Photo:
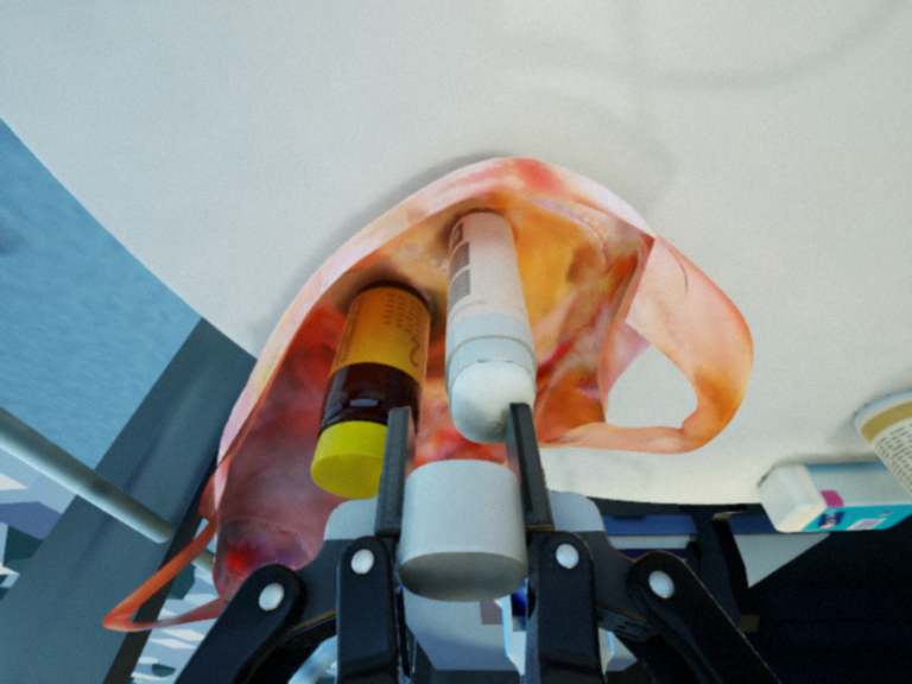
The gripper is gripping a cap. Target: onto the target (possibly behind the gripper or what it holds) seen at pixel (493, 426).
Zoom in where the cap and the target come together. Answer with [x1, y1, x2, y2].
[330, 330, 600, 600]
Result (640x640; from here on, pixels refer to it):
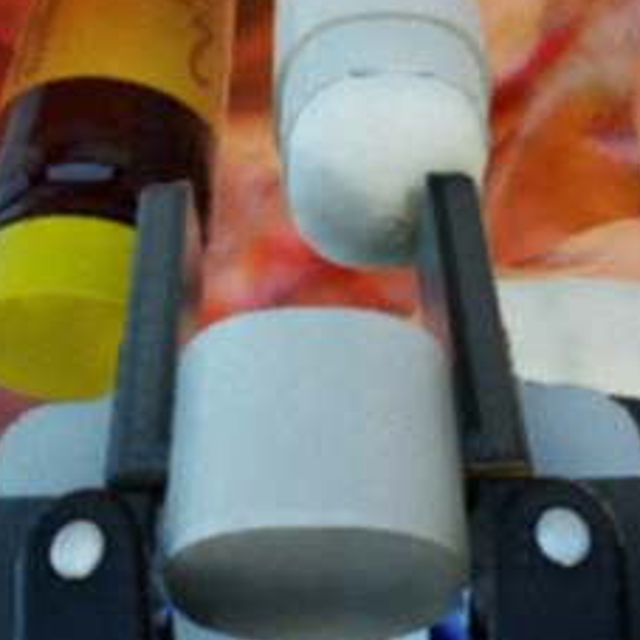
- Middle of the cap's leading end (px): (313, 398)
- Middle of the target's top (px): (387, 229)
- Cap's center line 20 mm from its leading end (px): (314, 588)
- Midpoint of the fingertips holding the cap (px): (308, 215)
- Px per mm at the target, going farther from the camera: 4.3
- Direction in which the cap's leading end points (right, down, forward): [0.00, -0.71, 0.70]
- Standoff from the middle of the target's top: 22 mm
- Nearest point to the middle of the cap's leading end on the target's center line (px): (397, 390)
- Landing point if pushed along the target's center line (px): (313, 238)
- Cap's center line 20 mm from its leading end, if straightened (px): (313, 586)
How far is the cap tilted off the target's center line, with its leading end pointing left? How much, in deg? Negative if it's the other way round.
0
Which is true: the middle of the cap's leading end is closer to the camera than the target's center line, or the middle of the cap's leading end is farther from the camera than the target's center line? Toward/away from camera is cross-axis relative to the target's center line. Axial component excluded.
Farther
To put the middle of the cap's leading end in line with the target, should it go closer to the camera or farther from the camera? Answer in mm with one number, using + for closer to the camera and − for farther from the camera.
2
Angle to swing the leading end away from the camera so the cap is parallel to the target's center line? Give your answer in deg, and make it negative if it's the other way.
1
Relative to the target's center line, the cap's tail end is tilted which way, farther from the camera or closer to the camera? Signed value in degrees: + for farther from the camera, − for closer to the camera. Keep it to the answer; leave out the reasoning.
1
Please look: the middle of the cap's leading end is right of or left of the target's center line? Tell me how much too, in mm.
Left, 10 mm
